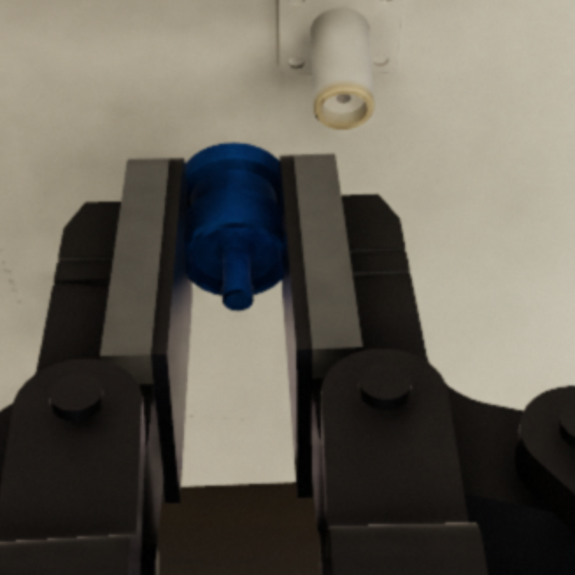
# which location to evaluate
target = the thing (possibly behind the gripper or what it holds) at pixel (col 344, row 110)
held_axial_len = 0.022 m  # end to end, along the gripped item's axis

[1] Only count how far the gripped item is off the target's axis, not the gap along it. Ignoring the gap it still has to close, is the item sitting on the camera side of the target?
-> No
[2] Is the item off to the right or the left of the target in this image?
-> The left
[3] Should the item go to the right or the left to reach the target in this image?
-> The right
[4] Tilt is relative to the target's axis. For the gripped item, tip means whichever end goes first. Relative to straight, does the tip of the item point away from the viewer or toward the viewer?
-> away
